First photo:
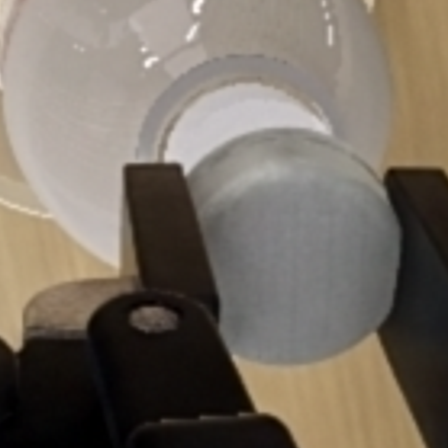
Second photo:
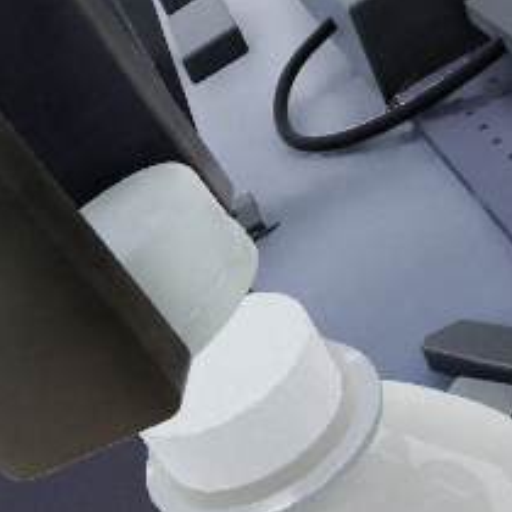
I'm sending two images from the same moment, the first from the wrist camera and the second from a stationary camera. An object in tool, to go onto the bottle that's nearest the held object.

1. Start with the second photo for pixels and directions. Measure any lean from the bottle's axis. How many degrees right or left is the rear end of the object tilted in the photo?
5° left.
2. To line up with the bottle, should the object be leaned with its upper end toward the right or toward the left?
Its upper end should be leaned toward the right.
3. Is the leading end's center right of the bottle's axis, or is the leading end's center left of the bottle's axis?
left
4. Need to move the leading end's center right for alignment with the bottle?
yes
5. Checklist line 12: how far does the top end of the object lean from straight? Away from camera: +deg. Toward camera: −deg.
6°
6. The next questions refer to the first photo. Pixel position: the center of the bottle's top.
(258, 182)
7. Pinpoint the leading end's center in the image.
(278, 229)
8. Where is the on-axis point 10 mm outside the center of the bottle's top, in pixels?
(275, 206)
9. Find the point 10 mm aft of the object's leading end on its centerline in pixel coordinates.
(291, 267)
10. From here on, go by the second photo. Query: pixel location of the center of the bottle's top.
(212, 360)
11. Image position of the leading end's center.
(146, 329)
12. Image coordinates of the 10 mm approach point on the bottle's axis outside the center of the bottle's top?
(167, 292)
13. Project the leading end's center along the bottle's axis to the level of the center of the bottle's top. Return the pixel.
(179, 378)
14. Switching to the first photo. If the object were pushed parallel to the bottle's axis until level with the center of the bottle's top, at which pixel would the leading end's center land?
(265, 211)
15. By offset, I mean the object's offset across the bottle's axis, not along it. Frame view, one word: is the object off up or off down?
down
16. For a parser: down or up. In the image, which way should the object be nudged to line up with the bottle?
up
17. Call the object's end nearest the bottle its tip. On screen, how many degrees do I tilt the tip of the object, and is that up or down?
8°, down
